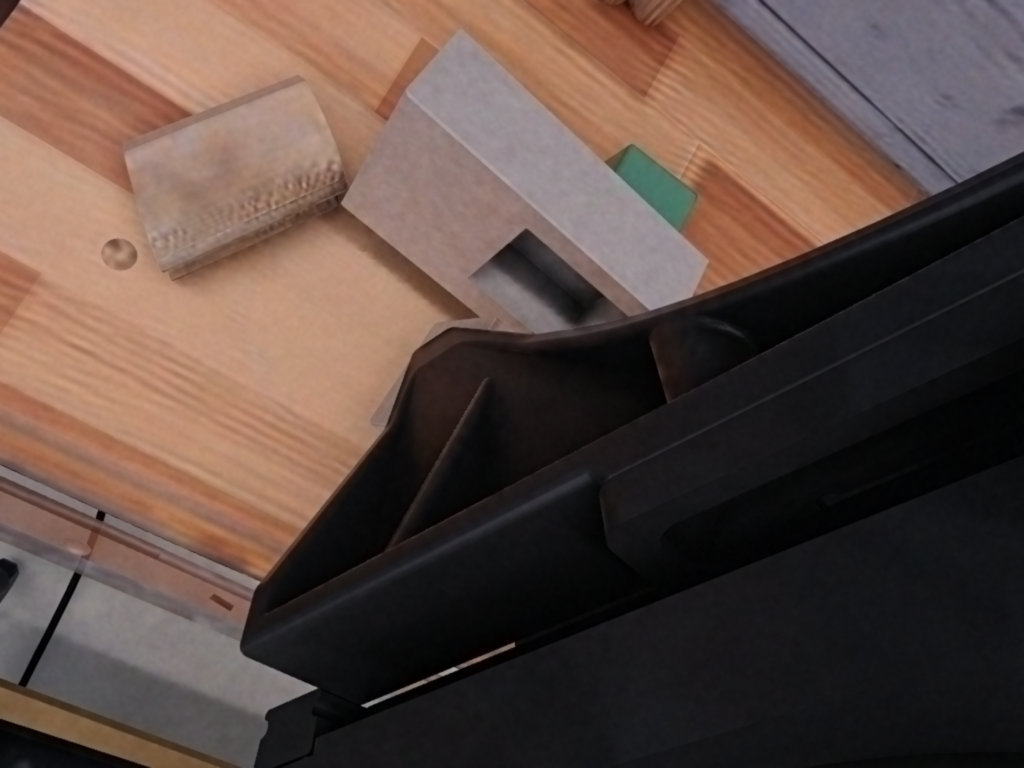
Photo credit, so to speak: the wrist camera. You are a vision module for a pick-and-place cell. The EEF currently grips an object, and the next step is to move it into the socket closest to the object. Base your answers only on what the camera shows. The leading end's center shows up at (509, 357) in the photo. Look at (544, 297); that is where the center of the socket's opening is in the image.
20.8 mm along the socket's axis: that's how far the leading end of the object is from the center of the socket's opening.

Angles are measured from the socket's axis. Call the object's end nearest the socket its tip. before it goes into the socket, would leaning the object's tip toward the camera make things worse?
yes
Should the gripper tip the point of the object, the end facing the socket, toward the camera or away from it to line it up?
Away from it
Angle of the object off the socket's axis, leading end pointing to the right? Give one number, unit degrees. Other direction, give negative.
1
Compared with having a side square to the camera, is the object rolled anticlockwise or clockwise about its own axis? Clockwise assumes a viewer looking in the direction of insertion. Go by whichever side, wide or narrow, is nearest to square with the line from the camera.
clockwise
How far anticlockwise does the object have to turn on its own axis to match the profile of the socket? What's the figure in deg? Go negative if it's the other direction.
12
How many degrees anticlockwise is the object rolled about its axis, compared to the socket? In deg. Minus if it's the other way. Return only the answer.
-12
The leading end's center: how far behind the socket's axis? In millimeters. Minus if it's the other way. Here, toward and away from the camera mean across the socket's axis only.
-2.0
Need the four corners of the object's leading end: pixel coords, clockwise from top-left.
(435, 321), (498, 314), (589, 396), (518, 391)
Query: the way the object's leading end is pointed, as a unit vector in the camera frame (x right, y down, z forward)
[0.50, -0.82, 0.29]
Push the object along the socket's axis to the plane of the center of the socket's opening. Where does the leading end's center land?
(547, 294)
